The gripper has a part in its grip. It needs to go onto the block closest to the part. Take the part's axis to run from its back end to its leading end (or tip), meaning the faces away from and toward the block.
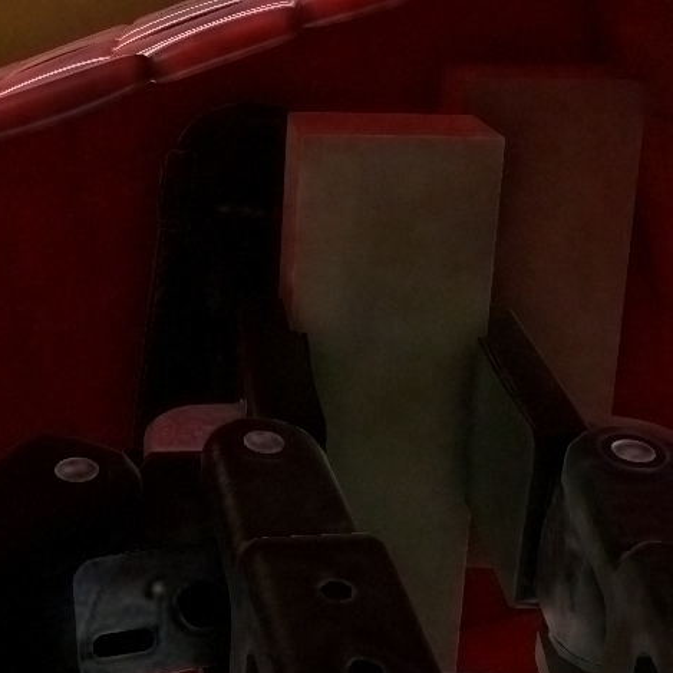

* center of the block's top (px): (534, 335)
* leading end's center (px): (362, 386)
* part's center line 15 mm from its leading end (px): (381, 431)
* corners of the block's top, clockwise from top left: (464, 74), (653, 76), (597, 571), (426, 570)
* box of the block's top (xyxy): [426, 74, 653, 571]
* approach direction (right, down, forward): [0.01, -0.25, 0.97]
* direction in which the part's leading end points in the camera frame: [0.02, -0.25, 0.97]
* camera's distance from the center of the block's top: 19.3 cm
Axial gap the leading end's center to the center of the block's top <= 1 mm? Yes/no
no
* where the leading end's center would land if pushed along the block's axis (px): (349, 358)
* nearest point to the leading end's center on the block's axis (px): (557, 362)
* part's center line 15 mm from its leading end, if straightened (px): (383, 431)
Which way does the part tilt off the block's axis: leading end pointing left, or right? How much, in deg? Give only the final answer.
right, 1 degree
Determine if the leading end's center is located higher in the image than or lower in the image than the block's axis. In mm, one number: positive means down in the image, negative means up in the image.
3.6
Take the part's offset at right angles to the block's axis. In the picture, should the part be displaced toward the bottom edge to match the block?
No
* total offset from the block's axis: 26.6 mm
